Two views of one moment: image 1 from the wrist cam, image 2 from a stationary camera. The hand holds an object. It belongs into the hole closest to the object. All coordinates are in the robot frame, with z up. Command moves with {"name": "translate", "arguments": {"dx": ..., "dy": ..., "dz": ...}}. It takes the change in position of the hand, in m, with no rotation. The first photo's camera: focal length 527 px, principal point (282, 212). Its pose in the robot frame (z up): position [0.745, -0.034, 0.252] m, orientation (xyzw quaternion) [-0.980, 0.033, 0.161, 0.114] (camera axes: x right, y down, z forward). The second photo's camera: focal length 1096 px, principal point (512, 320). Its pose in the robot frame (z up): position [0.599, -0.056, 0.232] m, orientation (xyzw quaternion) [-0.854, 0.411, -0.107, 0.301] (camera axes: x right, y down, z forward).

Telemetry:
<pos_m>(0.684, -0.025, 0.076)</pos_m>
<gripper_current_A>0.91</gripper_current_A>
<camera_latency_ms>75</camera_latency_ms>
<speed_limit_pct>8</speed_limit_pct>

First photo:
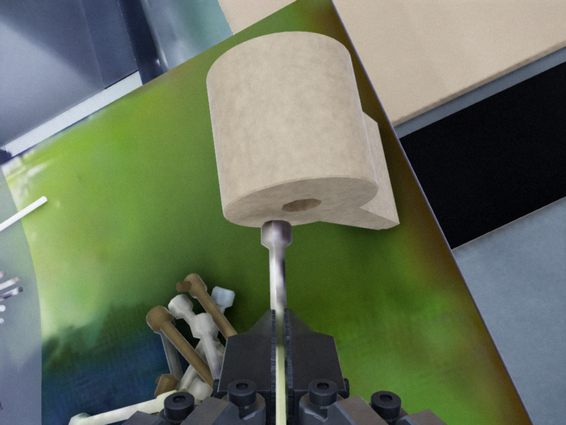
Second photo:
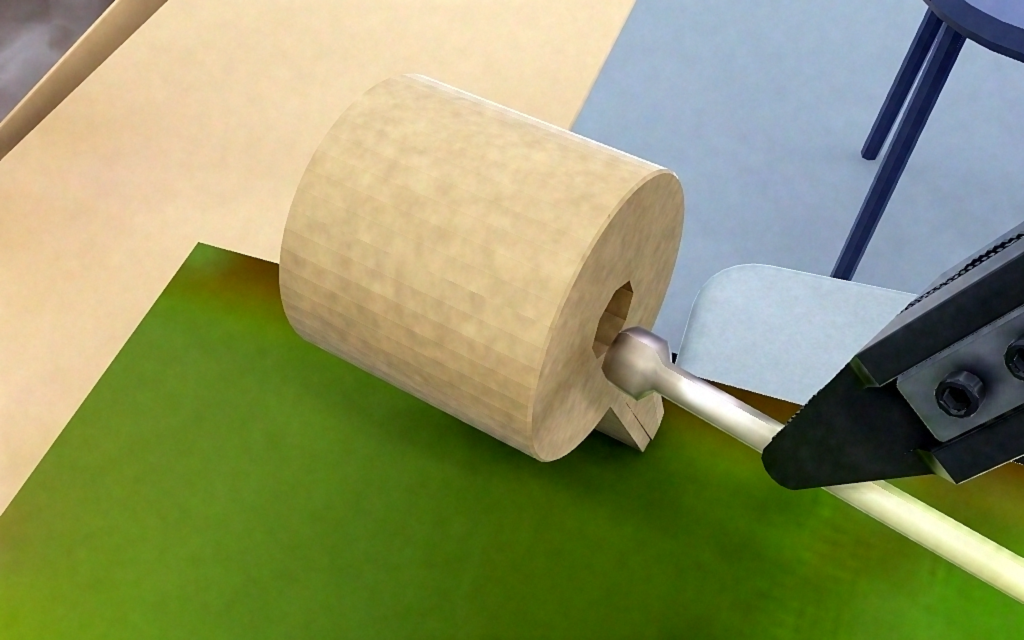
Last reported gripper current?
0.91 A
